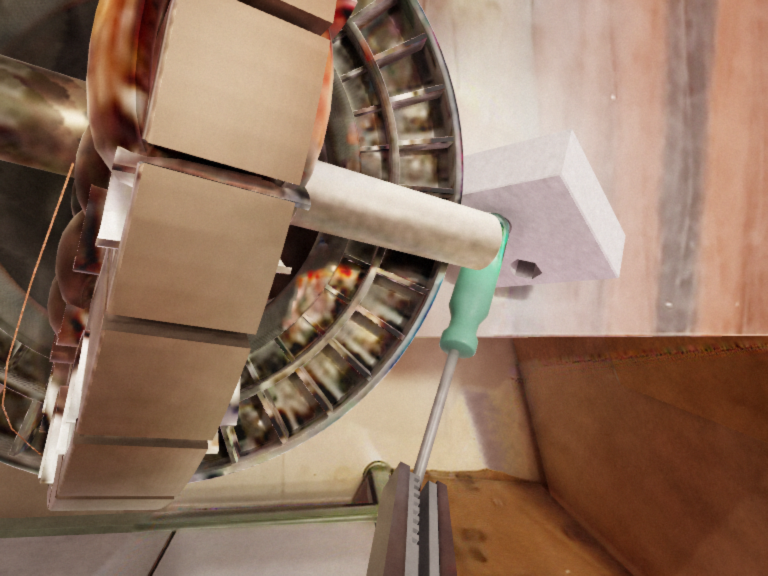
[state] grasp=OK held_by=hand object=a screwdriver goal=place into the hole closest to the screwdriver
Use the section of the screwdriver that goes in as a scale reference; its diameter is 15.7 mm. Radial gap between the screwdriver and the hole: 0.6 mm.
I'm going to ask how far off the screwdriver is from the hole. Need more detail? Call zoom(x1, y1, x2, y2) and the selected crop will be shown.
zoom(380, 140, 570, 330)
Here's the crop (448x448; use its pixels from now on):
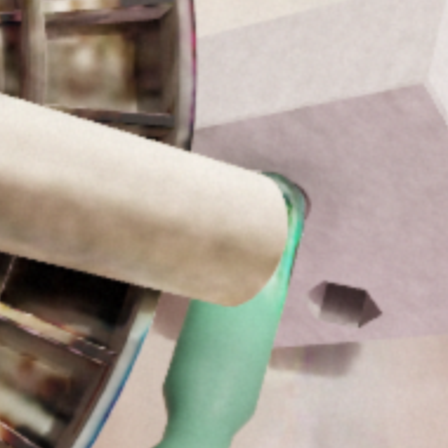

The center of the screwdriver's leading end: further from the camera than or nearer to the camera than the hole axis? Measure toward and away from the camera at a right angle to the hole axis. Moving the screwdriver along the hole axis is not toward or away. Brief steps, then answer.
Leading end at [269, 189], hole at [266, 200]
Gap along the axis ≈ 2.1 mm
Pushed straight in, it lands at [272, 181]
Its miss has a component of 20.2 px nearer to the camera
Scale that way ≈ 3.3 px/mm
Offset = 20.2 / 3.3 = 6.1 mm
Answer: Nearer

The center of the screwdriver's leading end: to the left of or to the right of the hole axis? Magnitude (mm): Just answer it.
Right, 0.1 mm

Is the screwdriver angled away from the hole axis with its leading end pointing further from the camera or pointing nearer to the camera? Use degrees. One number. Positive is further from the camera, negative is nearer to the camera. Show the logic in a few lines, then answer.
Leading end at [269, 189]
50 mm back along its center line: [204, 414]
If it were straight, that would be at [201, 421]
The difference has a component of 7.5 px nearer to the camera
At about 2.79 px/mm, that's 7.5 / 2.79 = 2.7 mm
Its tail end leans asin(2.7 / 50) = 3° that way, so its leading end points further from the camera
Answer: +3
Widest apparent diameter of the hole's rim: 91 px
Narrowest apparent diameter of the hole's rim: 55 px
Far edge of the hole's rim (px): [258, 225]
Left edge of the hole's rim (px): [222, 188]
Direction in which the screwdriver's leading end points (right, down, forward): [0.31, -0.80, 0.51]
